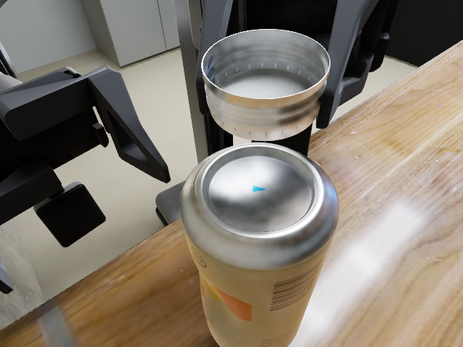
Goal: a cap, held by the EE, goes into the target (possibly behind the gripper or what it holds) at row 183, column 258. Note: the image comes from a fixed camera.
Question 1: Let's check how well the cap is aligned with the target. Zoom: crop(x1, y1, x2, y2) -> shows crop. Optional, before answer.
crop(120, 0, 400, 280)
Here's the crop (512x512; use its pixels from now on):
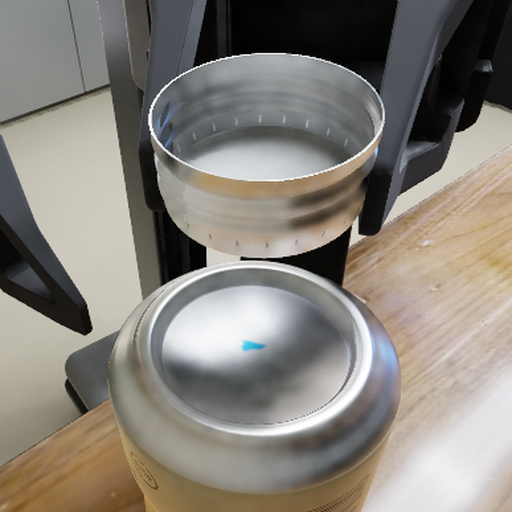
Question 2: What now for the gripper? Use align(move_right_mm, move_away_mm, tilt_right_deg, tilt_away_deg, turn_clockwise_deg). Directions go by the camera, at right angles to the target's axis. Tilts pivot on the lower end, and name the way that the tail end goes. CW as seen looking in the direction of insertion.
align(-0.3, -8.4, 1, 4, 0)
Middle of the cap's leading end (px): (262, 191)
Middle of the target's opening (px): (253, 335)
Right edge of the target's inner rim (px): (358, 341)
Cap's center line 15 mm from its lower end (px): (264, 119)
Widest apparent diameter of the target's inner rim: 206 px
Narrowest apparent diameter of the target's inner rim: 154 px
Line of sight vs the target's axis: 41.9°
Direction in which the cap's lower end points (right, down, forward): [0.06, 0.63, 0.77]
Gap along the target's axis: 31.4 mm
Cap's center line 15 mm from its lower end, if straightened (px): (266, 116)
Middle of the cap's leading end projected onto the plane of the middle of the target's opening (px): (256, 308)
